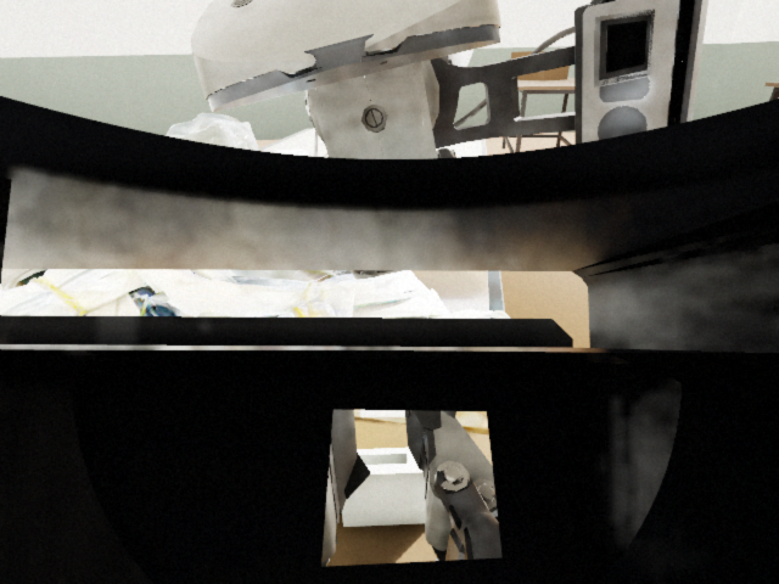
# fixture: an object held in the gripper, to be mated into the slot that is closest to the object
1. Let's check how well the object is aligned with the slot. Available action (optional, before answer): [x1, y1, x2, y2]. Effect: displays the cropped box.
[310, 360, 450, 500]
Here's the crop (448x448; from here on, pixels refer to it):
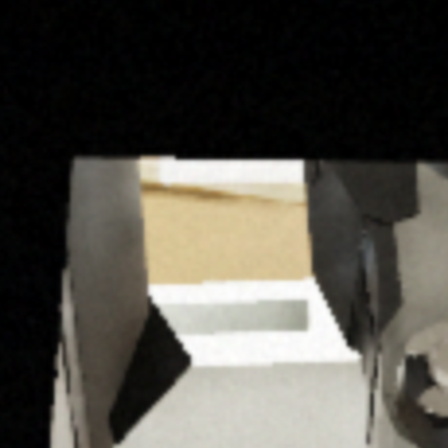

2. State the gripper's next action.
Move the object 2 mm left and 5 mm away from the camera. Then slide it straight in.

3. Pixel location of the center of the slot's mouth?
(228, 317)

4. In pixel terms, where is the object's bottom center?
(235, 178)

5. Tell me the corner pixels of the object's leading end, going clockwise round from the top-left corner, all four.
(159, 174), (311, 172), (312, 182), (159, 184)

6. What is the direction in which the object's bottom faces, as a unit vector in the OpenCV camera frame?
[0.01, 0.89, 0.46]

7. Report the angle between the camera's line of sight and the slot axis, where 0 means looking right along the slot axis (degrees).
39.4 degrees

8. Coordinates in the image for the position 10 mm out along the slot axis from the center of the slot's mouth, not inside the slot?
(226, 268)

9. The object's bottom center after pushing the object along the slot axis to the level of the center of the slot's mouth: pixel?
(241, 346)

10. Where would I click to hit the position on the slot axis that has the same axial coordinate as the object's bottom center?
(222, 151)
